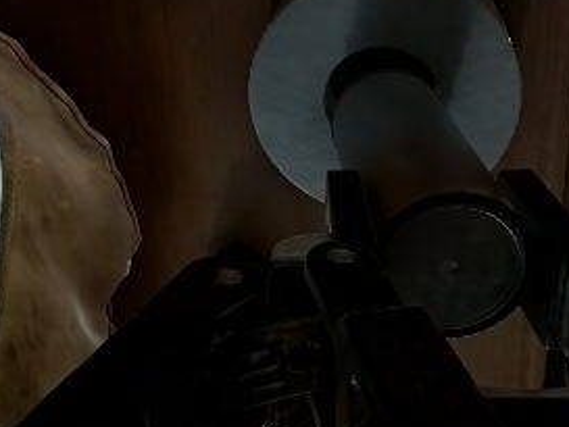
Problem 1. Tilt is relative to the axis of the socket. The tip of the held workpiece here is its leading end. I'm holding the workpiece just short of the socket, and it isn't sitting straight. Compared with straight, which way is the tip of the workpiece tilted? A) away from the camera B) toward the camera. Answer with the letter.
A
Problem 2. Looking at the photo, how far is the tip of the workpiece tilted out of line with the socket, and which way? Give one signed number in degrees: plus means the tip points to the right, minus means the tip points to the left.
-10°
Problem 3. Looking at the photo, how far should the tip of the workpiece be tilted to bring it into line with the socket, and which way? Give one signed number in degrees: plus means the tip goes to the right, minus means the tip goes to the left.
10°
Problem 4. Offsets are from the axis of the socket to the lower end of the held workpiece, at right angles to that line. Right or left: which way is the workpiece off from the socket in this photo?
It's off to the right.
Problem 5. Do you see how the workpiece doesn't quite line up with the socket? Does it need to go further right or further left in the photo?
It needs to go further left.
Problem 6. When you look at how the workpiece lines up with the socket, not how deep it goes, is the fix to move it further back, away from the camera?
No
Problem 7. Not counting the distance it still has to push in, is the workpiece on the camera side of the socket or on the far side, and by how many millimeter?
On the far side, 4 mm.
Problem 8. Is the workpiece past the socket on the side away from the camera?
Yes
